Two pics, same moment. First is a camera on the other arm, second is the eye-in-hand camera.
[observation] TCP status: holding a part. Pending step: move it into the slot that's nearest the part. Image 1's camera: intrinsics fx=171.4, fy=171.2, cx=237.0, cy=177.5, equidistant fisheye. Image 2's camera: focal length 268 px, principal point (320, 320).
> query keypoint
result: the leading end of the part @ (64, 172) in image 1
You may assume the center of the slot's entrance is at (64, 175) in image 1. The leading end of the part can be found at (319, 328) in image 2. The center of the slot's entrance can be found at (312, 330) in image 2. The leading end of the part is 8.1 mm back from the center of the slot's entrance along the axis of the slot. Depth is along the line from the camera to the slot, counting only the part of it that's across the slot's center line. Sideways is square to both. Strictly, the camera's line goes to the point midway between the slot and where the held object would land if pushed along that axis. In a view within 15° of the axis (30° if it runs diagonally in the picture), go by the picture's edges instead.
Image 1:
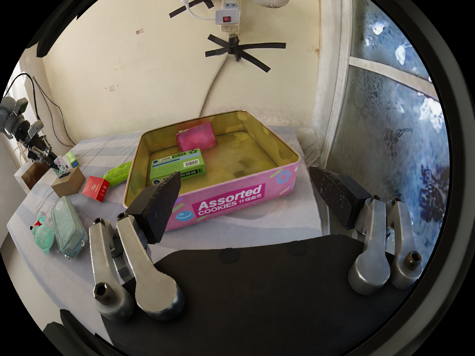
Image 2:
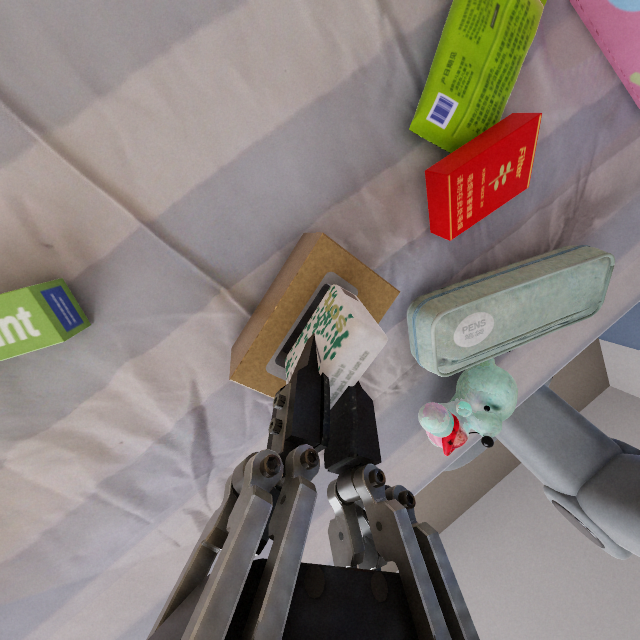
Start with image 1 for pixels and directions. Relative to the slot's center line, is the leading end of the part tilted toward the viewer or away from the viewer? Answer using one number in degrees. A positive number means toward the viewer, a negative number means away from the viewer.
9

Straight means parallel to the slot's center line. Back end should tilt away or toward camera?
toward

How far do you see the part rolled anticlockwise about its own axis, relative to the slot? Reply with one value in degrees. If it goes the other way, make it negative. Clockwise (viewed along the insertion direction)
5

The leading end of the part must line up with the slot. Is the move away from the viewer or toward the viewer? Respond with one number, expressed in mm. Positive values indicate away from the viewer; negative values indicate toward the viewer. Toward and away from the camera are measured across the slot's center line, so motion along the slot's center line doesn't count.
3.3

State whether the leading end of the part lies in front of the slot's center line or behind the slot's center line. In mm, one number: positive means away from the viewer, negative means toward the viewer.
-3.3
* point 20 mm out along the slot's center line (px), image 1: (61, 170)
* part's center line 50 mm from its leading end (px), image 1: (54, 160)
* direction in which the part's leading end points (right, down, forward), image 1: [0.24, 0.71, 0.66]
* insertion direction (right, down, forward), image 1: [0.06, 0.75, 0.66]
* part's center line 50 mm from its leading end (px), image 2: (336, 383)
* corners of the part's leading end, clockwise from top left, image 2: (332, 282), (357, 295), (307, 368), (284, 359)
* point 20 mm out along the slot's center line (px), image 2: (321, 342)
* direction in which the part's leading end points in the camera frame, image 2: [-0.15, -0.44, 0.89]
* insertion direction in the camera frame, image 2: [-0.27, -0.30, 0.92]
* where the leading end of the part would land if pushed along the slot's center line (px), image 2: (315, 324)
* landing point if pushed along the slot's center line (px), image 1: (65, 174)
